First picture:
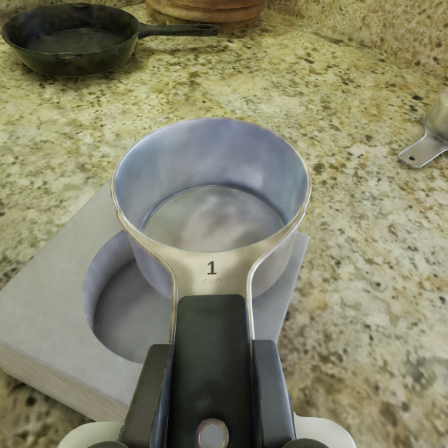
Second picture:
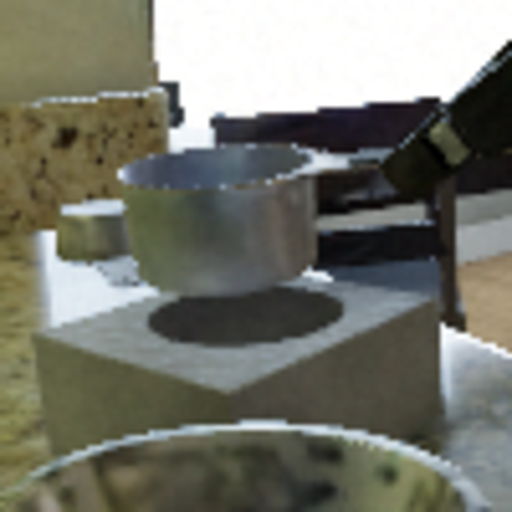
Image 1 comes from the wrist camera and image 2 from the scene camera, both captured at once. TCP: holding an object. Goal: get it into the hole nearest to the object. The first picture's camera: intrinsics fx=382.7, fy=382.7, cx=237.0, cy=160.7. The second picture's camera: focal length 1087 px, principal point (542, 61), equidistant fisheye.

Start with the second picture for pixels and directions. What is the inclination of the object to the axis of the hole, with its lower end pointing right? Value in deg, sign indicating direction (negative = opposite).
2
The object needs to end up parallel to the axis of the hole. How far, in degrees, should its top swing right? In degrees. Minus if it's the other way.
2
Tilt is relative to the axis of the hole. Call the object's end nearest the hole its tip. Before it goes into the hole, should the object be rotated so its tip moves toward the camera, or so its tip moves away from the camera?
It should be rotated so its tip moves toward the camera.
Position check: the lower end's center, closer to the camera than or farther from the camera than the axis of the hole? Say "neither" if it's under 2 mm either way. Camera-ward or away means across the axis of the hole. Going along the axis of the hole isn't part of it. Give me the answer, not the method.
Farther
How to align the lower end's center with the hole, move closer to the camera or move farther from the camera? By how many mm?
Closer, 25.8 mm
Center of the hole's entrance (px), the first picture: (169, 278)
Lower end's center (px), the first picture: (214, 237)
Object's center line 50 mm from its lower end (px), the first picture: (212, 165)
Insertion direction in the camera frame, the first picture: [-0.08, 0.75, 0.66]
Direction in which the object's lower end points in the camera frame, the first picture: [-0.02, 0.76, 0.65]
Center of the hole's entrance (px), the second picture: (245, 313)
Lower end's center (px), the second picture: (226, 268)
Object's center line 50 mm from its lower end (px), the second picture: (215, 156)
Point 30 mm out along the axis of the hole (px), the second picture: (239, 244)
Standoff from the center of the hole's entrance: 13.6 mm
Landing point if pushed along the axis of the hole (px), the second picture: (229, 297)
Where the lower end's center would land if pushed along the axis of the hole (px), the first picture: (213, 253)
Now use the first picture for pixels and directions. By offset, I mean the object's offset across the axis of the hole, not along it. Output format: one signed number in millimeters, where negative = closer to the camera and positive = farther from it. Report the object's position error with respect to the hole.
14.1
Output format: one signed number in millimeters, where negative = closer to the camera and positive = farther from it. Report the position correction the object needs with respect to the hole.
-14.1
